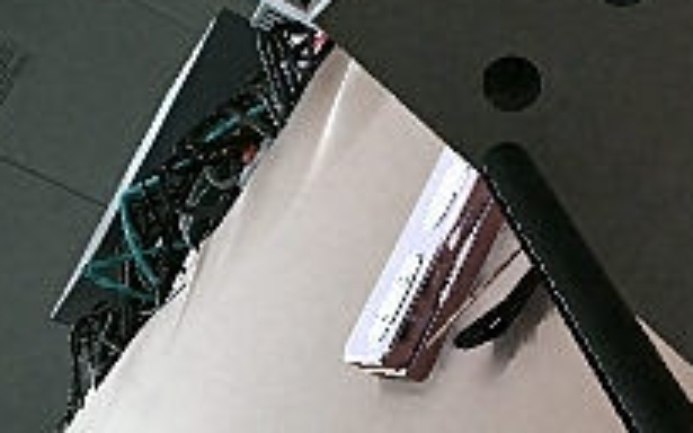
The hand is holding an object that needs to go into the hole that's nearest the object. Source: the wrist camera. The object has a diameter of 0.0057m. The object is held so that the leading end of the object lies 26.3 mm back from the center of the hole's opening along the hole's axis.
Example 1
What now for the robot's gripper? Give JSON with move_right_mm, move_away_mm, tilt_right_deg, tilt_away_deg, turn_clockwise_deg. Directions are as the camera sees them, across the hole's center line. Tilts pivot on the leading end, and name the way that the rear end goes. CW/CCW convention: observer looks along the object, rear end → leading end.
{"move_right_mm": 1.4, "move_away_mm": -1.4, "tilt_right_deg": -10, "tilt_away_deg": -3, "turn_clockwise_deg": 0}
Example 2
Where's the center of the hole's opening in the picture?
x=512, y=84
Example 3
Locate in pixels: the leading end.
x=506, y=167
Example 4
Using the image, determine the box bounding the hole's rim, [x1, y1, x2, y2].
[482, 56, 541, 111]
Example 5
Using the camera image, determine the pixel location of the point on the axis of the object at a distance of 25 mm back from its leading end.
x=560, y=255
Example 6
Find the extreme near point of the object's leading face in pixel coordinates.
x=504, y=142
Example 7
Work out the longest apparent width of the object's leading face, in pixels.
54
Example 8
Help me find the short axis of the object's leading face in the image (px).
48
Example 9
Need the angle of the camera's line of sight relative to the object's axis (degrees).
24
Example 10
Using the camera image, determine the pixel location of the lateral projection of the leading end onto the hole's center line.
x=518, y=154
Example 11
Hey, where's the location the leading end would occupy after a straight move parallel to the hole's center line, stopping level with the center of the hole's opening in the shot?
x=501, y=96
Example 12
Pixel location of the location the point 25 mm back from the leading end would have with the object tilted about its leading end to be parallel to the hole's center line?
x=512, y=251
